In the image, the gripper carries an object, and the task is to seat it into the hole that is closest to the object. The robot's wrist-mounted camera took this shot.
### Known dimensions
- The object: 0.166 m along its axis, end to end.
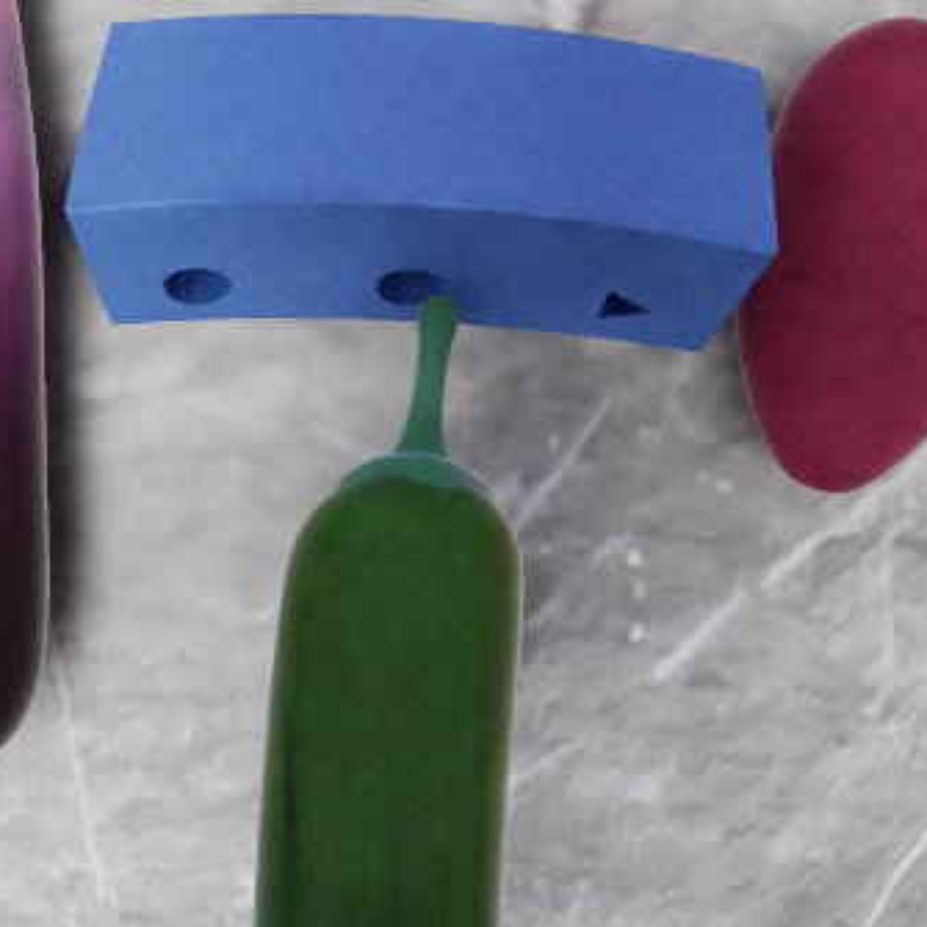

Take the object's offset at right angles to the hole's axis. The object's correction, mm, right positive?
-3.8 mm
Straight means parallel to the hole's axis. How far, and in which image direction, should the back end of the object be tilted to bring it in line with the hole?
3° to the right
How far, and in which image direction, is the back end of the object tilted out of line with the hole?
3° to the left
